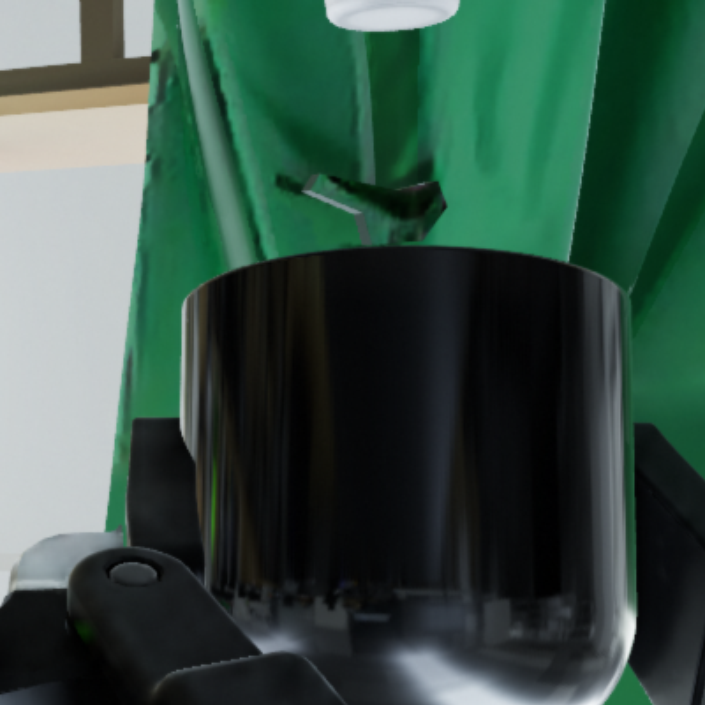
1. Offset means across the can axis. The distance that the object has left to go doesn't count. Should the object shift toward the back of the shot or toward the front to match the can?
Toward the front

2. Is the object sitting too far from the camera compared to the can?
Yes

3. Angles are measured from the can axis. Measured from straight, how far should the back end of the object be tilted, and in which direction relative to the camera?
15.2°, away from the camera

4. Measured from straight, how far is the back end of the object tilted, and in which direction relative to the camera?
15.2°, toward the camera
